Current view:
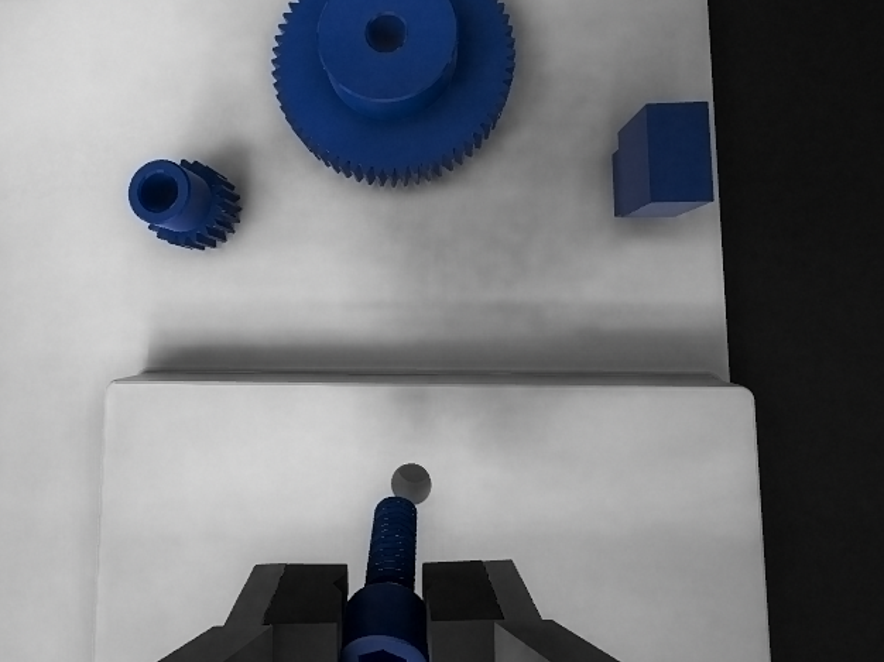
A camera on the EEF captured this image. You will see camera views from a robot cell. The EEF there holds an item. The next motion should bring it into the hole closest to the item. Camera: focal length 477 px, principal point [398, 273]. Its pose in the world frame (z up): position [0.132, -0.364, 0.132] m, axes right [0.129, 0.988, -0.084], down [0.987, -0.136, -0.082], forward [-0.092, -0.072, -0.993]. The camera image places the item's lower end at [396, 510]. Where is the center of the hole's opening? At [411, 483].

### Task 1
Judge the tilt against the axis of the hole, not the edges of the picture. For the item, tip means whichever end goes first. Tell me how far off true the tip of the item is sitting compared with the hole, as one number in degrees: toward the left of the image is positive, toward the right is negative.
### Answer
5°
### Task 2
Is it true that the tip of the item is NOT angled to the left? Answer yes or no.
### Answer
no
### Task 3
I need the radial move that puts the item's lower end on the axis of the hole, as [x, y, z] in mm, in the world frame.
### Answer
[0.6, 2.0, 0.0]
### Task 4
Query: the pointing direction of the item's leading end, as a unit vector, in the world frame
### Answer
[-0.39, 0.04, -0.92]
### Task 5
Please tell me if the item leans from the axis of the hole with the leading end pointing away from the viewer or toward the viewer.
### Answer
Toward
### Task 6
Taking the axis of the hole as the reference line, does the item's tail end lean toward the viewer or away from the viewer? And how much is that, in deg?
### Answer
Away, 23°
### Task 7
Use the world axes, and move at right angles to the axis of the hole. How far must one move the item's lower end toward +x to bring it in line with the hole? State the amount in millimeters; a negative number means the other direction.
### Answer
1
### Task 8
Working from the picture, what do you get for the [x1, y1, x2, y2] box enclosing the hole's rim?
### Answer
[391, 463, 431, 504]
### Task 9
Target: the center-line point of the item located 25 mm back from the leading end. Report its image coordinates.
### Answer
[384, 646]
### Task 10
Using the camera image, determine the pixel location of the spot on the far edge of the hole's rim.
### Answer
[407, 504]
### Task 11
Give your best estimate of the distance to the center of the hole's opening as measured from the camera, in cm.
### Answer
11.9 cm
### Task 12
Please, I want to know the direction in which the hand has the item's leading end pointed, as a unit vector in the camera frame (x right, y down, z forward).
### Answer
[0.06, -0.31, 0.95]
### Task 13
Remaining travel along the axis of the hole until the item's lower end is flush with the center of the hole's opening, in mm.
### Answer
16 mm
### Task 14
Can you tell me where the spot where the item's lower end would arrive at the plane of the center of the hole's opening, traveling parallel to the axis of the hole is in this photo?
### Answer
[402, 482]
